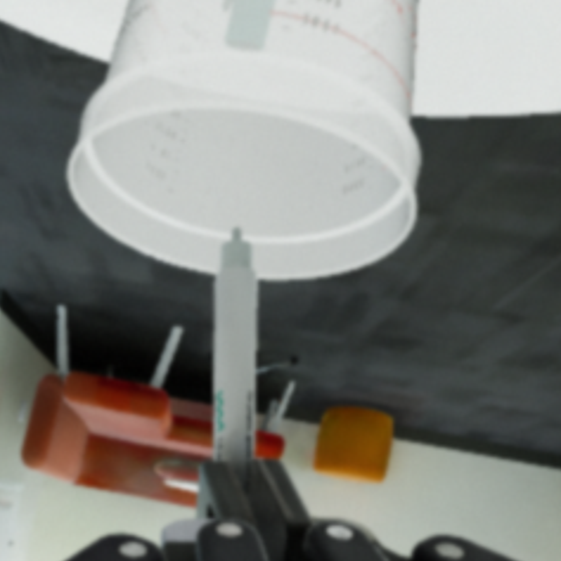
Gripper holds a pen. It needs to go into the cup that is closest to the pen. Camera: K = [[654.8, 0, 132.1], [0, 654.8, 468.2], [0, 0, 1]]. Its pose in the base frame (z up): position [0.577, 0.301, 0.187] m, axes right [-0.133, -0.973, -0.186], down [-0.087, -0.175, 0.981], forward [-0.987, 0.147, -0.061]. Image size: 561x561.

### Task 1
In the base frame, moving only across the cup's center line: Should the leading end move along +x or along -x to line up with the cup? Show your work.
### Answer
Move right ≈ -1.5 mm, along [-0.06, -1.00, 0.00]
Move farther from the camera ≈ -7.2 mm, along [-1.00, 0.06, 0.00]
x: -1.5 × -0.06 + -7.2 × -1.0 = 7.3 mm
=> +x

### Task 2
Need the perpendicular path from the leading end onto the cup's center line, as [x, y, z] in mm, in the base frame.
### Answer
[7.3, 1.0, 0.0]

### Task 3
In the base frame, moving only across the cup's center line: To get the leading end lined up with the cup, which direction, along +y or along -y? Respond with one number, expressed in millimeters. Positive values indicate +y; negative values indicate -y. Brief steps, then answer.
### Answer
Move right ≈ -1.5 mm, along [-0.06, -1.00, 0.00]
Move farther from the camera ≈ -7.2 mm, along [-1.00, 0.06, 0.00]
y: -1.5 × -1.0 + -7.2 × 0.06 = 1.1 mm
=> +1.1

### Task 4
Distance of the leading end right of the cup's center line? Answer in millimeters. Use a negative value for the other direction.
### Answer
+1.5

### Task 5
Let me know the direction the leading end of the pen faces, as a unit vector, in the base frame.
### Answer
[-0.12, 0.16, -0.98]

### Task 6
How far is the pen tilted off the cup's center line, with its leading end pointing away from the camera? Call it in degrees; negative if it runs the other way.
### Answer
+7

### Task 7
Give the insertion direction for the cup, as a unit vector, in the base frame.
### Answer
[0.00, 0.00, -1.00]

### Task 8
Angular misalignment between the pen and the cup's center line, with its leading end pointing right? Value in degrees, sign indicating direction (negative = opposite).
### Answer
-9

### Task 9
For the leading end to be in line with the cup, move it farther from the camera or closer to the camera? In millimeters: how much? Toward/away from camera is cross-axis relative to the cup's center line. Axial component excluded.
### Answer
closer, 7.2 mm

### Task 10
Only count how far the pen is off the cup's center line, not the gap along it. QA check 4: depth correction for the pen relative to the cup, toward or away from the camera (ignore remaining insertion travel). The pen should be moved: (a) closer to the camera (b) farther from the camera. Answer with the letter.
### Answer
a
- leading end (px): x=236, y=227
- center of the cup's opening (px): x=233, y=213
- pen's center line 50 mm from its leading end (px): x=234, y=392
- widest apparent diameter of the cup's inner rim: 339 px
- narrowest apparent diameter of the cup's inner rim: 163 px
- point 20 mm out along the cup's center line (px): x=221, y=282

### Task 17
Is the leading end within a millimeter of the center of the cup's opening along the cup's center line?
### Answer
yes
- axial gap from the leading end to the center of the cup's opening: 0.5 mm
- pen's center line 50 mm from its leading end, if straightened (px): x=205, y=395
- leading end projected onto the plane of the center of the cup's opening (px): x=236, y=225
